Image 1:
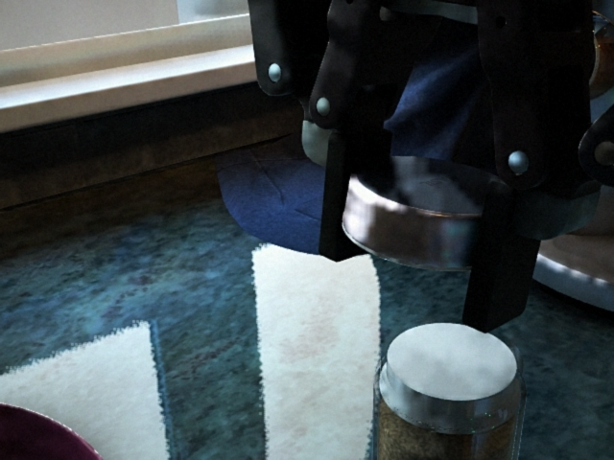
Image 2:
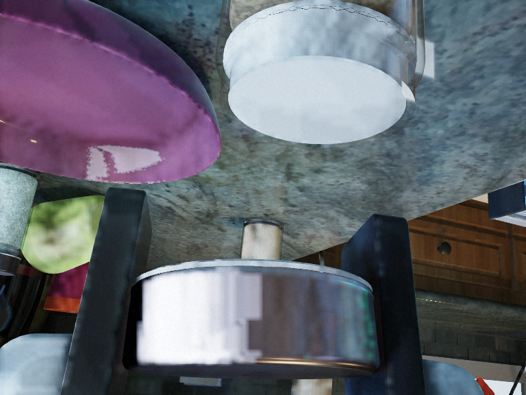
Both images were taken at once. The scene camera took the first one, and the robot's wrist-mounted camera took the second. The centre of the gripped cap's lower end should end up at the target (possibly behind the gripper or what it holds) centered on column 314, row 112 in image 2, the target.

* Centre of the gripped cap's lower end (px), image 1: (424, 233)
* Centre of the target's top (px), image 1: (451, 355)
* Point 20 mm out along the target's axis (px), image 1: (455, 295)
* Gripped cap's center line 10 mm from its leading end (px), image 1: (430, 199)
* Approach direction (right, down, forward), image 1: [0.03, 0.90, 0.44]
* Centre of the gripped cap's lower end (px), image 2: (252, 291)
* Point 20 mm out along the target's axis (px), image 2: (308, 203)
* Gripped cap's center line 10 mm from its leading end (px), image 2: (251, 346)
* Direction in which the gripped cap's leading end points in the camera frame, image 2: [0.01, -0.92, 0.40]
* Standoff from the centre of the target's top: 37.7 mm
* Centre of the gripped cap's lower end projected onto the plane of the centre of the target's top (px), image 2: (270, 113)
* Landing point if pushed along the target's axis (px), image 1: (419, 348)
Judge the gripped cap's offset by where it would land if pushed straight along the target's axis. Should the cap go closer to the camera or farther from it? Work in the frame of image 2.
Closer
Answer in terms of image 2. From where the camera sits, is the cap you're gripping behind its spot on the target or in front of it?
Behind
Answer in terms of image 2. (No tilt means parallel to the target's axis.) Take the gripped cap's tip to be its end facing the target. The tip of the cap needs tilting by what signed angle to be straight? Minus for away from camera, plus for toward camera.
+6°
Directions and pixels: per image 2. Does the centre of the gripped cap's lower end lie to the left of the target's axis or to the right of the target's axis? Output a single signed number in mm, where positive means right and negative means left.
-9.2
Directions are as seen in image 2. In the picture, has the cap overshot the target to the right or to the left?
It has overshot to the left.
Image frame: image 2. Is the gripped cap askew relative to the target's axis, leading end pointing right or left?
Left
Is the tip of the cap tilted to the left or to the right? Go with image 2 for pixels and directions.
The tip is tilted to the left.
